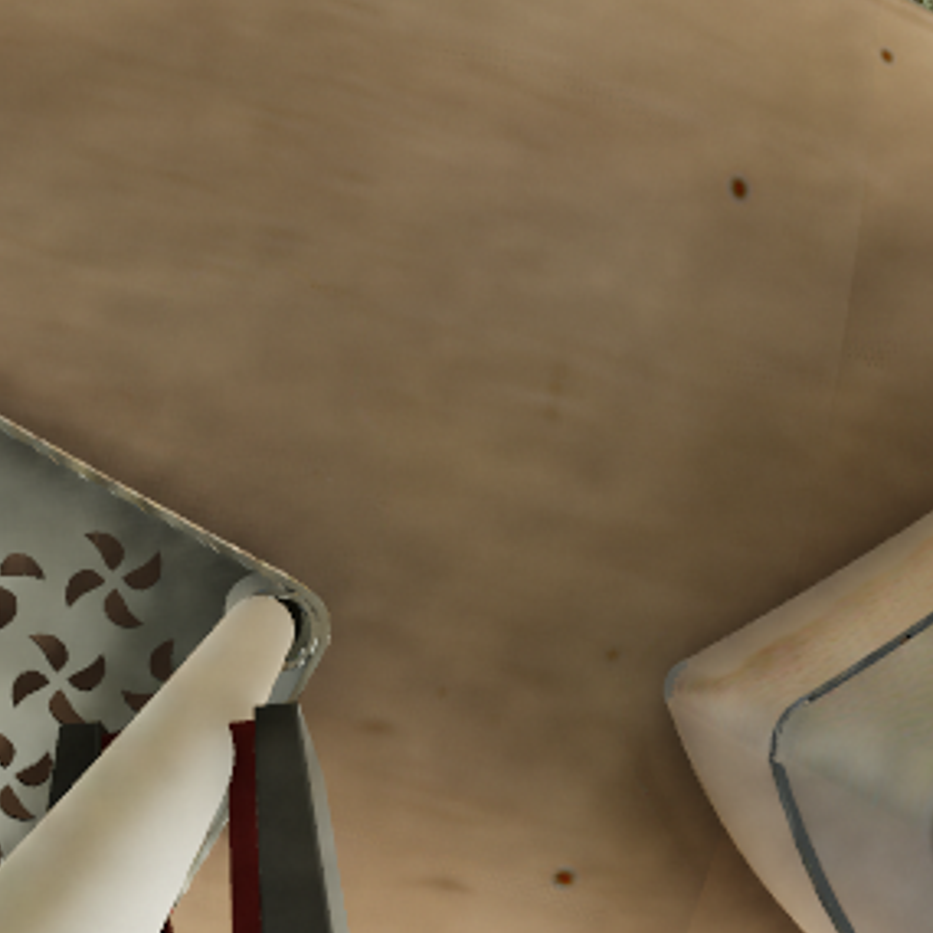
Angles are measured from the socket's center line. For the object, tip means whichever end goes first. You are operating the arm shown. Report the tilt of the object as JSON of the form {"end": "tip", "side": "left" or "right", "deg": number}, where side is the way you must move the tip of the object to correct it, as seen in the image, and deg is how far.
{"end": "tip", "side": "left", "deg": 12}

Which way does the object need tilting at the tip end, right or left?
Left

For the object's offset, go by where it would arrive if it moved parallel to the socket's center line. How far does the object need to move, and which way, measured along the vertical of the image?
2 mm toward the bottom

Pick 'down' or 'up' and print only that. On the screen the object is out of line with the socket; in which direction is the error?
up

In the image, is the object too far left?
Yes

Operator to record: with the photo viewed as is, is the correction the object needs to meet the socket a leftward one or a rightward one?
Rightward

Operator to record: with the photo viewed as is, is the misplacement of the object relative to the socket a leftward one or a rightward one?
Leftward
